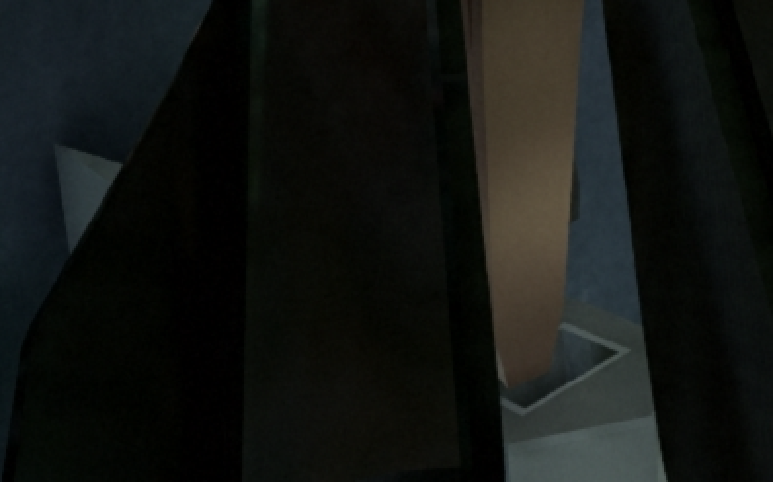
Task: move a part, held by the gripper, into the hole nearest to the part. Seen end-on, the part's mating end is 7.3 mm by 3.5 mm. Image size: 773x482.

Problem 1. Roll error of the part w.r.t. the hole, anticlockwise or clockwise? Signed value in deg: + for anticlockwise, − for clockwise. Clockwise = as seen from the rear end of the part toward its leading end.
-15

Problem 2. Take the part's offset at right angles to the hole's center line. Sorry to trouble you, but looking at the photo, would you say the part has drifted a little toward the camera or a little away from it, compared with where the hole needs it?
toward

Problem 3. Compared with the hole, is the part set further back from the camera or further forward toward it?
Further forward

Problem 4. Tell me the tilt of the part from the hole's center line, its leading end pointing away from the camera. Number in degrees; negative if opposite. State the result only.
17

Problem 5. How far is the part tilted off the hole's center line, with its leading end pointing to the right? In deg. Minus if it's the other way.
-4
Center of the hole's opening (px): [544, 366]
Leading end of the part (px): [519, 368]
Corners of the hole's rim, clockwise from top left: [468, 381], [562, 328], [619, 352], [525, 408]
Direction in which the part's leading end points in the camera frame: [0.03, 0.83, 0.56]
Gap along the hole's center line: 1.3 mm
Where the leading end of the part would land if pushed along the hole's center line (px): [520, 385]
